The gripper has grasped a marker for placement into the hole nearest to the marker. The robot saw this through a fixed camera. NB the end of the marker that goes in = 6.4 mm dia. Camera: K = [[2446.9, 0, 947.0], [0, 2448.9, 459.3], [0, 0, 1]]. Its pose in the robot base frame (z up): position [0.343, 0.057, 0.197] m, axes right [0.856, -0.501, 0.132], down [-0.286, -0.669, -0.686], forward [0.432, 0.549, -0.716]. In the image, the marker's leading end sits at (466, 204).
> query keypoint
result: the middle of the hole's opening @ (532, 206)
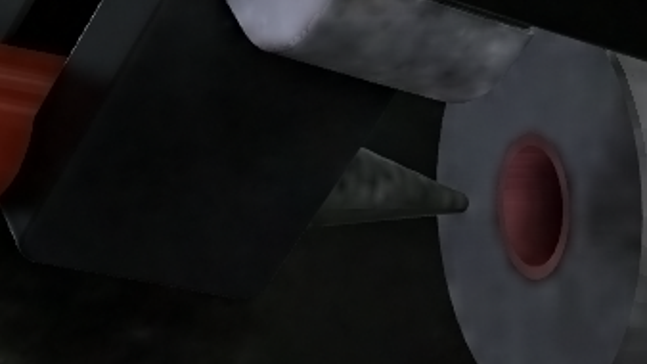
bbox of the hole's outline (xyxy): [503, 145, 562, 266]
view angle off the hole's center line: 61 deg
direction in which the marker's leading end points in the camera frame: [0.67, 0.06, 0.74]
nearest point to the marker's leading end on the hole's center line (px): (456, 207)
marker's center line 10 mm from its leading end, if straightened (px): (361, 206)
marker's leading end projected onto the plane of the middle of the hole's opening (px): (542, 202)

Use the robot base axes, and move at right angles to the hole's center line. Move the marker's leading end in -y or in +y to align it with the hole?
+y

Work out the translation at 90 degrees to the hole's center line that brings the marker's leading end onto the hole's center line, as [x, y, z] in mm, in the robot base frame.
[-0.4, 1.3, -1.3]

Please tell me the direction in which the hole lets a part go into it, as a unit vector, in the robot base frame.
[0.96, 0.00, -0.28]

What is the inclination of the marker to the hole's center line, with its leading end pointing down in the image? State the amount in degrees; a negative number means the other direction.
9

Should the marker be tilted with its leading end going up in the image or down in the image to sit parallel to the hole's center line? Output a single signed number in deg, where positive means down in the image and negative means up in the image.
-9

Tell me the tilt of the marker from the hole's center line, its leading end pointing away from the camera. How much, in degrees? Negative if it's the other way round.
9

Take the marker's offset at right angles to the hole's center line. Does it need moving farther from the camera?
Yes.

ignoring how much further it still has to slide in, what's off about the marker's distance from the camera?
it's too close
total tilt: 12 deg
